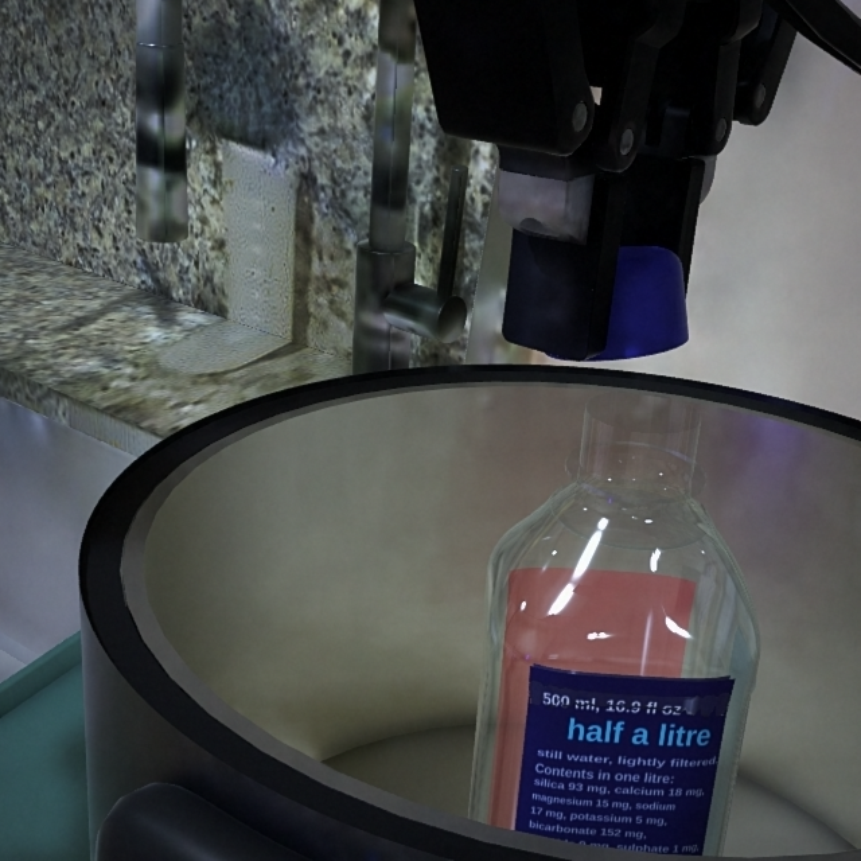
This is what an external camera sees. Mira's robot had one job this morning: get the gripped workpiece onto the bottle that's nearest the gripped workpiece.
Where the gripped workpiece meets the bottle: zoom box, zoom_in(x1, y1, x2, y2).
zoom_in(400, 210, 760, 570)
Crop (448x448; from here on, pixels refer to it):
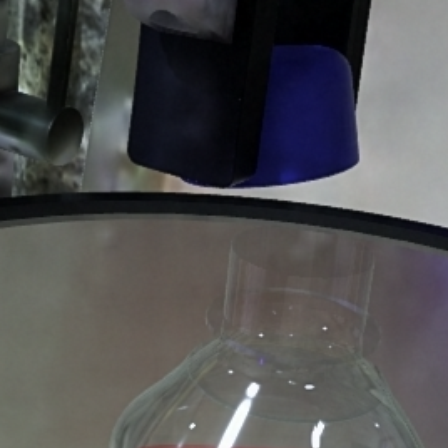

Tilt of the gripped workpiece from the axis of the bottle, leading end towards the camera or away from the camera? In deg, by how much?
towards, 7 deg

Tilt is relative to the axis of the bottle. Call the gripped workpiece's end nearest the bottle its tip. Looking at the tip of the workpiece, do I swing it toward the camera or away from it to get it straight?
Away

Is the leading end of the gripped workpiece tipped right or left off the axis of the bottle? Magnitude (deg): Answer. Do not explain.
right, 12 deg

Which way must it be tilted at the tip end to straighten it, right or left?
left
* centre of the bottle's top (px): (302, 250)
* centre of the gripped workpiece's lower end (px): (269, 169)
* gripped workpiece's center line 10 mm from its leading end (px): (264, 113)
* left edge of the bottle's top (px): (230, 242)
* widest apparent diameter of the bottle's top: 144 px
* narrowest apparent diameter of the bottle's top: 50 px
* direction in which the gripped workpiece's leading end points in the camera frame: [0.12, 0.96, 0.23]
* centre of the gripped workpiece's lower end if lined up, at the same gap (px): (312, 174)
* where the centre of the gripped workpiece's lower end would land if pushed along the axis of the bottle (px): (260, 245)
